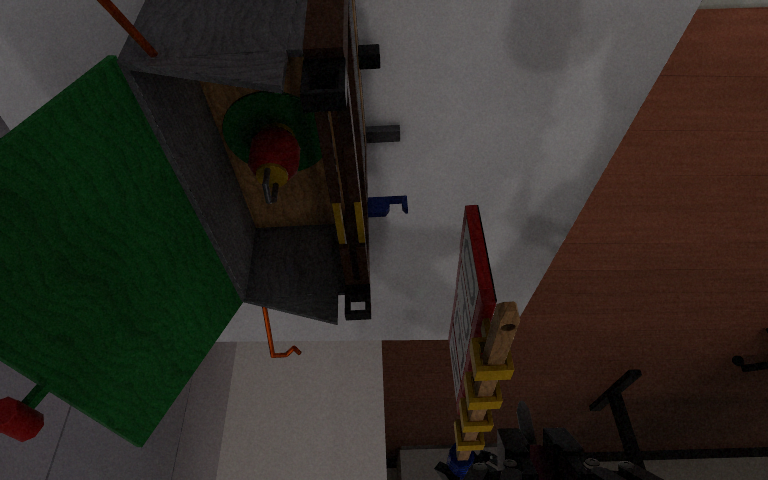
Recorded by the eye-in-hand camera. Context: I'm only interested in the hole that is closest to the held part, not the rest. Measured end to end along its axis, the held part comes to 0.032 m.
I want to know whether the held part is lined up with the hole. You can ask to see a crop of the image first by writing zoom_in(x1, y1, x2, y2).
zoom_in(370, 220, 630, 480)
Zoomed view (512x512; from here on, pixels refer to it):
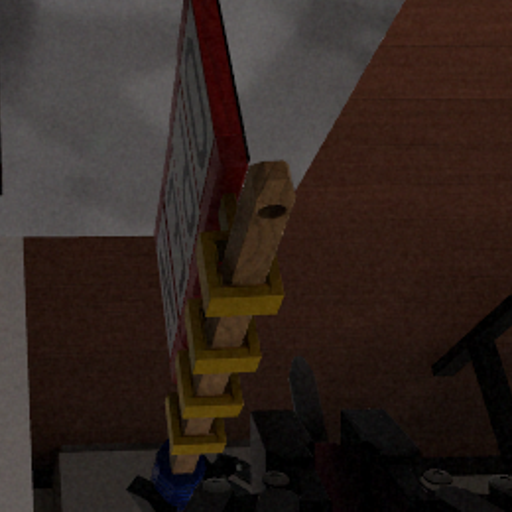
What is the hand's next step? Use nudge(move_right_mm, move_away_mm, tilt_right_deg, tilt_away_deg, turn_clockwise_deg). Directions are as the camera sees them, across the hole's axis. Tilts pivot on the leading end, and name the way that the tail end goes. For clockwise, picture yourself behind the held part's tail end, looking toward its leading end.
nudge(0.7, 3.3, 1, 5, 0)
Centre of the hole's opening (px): [271, 211]
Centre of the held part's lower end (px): [298, 357]
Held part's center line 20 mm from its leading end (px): [317, 458]
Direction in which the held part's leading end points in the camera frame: [0.00, -0.75, 0.67]
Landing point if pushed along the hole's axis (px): [267, 205]
